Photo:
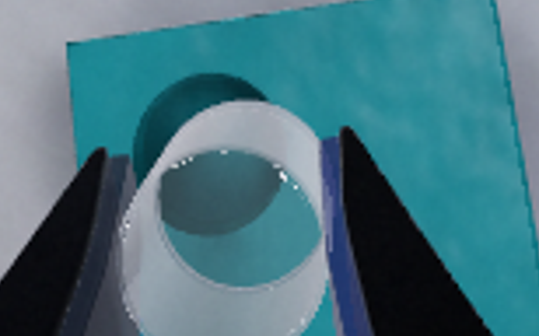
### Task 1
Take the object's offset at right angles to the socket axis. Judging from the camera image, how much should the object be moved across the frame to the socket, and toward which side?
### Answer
6.8 mm toward the left
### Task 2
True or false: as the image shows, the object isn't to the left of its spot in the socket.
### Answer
True
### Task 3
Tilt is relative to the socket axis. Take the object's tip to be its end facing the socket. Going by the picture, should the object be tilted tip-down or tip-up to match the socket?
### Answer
tip-down
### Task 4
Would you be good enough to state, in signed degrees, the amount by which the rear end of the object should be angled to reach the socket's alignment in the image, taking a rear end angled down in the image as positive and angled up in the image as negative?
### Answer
-3°
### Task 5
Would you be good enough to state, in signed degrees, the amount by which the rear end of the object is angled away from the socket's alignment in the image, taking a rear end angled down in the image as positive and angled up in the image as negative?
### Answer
+3°
